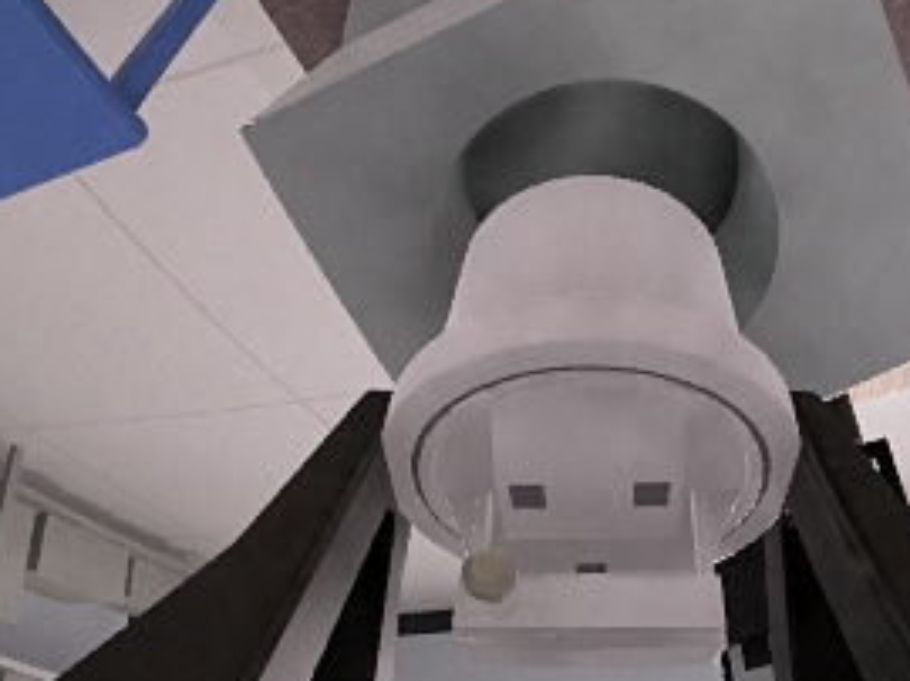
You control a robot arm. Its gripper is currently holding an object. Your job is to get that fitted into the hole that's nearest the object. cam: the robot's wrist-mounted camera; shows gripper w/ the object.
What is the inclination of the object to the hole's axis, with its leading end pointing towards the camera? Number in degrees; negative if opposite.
10
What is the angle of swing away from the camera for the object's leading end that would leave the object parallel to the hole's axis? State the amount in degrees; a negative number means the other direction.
10
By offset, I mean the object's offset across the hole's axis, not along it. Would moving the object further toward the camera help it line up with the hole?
Yes
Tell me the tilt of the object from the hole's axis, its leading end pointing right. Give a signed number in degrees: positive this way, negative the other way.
1
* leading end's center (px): (592, 283)
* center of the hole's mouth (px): (607, 249)
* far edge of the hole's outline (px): (612, 390)
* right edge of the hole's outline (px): (779, 239)
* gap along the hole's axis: 4.9 mm
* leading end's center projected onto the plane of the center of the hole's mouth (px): (591, 268)
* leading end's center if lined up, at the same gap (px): (607, 264)
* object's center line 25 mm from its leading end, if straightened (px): (594, 379)
